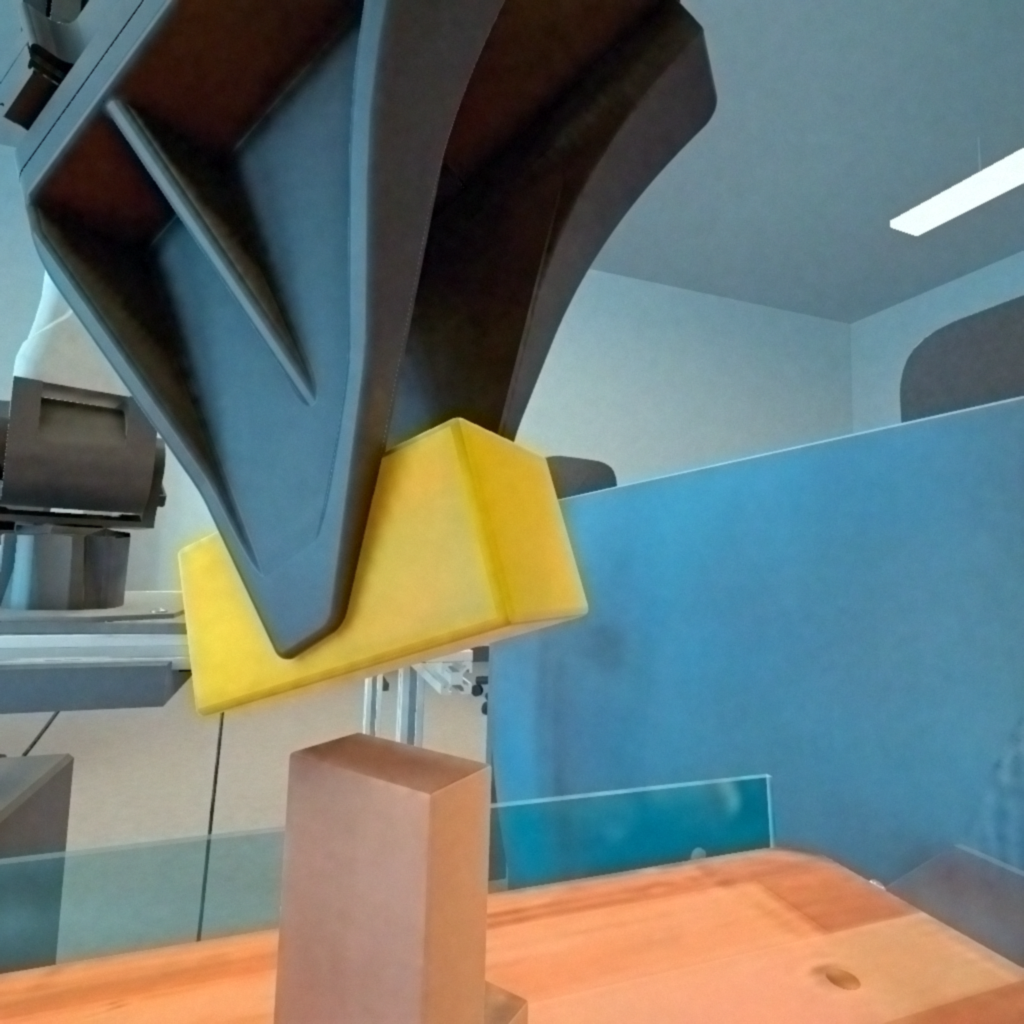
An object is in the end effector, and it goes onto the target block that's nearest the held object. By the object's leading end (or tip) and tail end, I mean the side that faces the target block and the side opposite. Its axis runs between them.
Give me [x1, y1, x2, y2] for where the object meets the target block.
[90, 440, 610, 960]
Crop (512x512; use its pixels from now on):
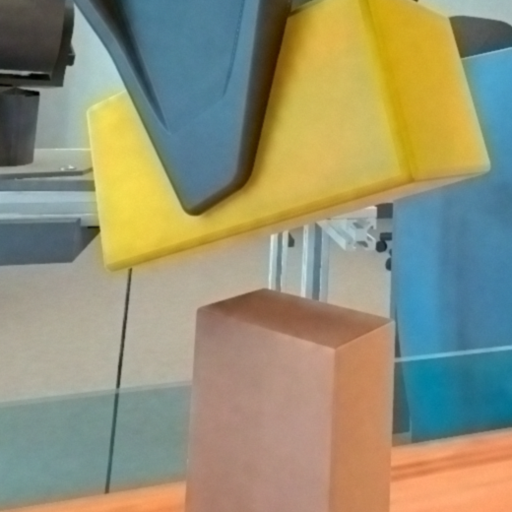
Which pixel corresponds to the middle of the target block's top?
(296, 312)
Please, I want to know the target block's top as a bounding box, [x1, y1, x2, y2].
[195, 286, 399, 347]
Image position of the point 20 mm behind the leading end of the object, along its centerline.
(276, 106)
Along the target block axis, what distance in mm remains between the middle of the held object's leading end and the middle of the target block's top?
14 mm
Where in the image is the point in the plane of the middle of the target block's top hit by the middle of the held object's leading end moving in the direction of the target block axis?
(296, 312)
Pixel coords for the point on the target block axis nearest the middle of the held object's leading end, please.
(300, 222)
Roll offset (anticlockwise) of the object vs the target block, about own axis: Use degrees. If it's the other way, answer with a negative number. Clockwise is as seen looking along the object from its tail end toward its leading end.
4
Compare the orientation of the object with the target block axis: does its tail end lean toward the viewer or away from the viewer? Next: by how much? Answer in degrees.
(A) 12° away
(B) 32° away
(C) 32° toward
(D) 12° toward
A
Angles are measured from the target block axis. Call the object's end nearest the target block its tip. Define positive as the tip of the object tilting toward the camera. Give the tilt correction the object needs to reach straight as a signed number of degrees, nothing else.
-12
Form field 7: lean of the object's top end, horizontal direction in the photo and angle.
Left, 14°
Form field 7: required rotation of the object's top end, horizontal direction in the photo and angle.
Right, 14°
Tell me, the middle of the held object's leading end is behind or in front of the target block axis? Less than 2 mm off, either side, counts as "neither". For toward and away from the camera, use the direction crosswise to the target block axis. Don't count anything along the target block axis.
neither
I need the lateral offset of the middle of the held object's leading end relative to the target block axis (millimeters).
0 mm
